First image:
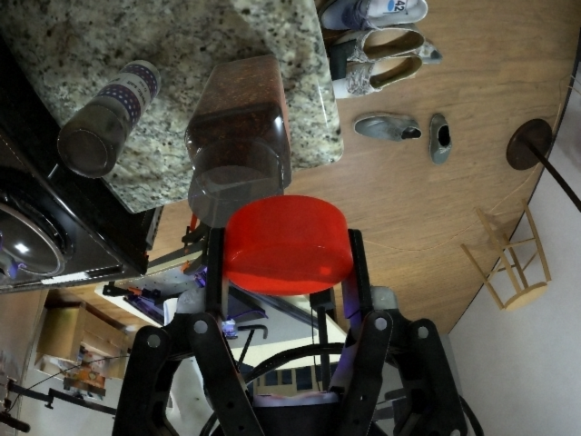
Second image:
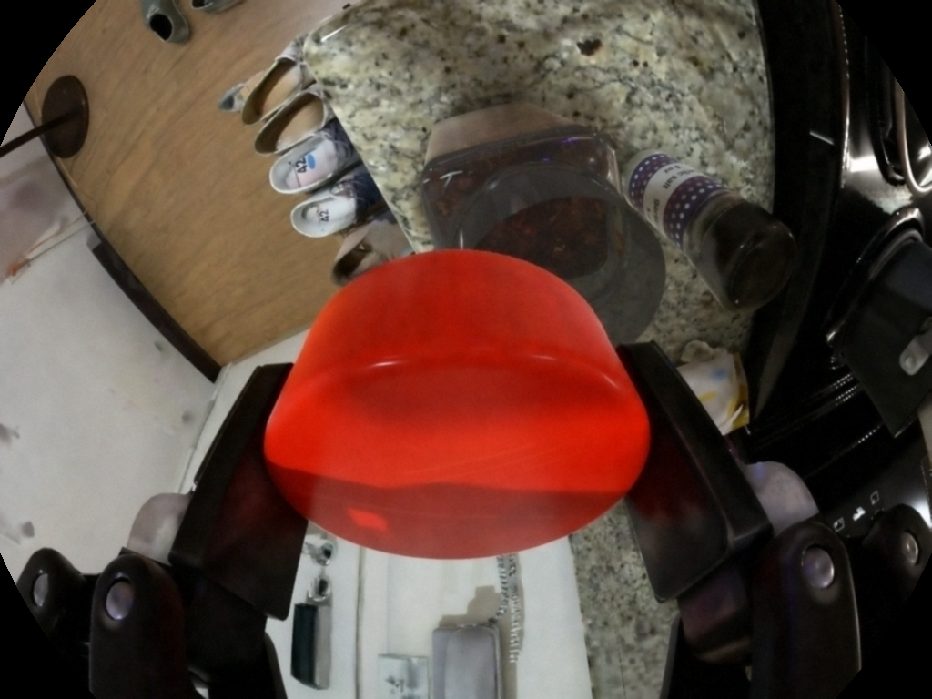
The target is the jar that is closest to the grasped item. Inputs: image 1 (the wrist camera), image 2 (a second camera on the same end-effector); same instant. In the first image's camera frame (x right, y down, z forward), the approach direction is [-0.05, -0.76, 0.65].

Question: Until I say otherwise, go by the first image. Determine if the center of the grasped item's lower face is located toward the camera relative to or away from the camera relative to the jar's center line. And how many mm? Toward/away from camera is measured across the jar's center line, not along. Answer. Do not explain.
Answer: toward, 3 mm
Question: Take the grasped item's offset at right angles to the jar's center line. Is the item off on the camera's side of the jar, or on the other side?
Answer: the camera's side
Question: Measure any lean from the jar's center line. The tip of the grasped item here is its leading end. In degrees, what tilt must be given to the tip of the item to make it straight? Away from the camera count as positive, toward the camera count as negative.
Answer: +6°
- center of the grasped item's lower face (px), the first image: (286, 231)
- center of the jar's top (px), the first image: (235, 203)
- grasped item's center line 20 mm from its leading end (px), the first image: (288, 270)
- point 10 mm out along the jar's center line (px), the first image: (234, 218)
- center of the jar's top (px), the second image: (566, 305)
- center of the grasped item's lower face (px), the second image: (457, 394)
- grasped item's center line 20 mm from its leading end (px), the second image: (460, 492)
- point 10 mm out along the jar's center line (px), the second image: (579, 335)
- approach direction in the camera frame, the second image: [-0.05, -0.69, 0.72]
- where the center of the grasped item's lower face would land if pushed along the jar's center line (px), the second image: (454, 323)
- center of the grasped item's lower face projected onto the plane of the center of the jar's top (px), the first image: (284, 200)
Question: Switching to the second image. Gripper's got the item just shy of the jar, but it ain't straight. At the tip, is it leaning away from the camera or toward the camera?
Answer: Away
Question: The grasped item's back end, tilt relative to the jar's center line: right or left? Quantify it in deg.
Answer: right, 1°
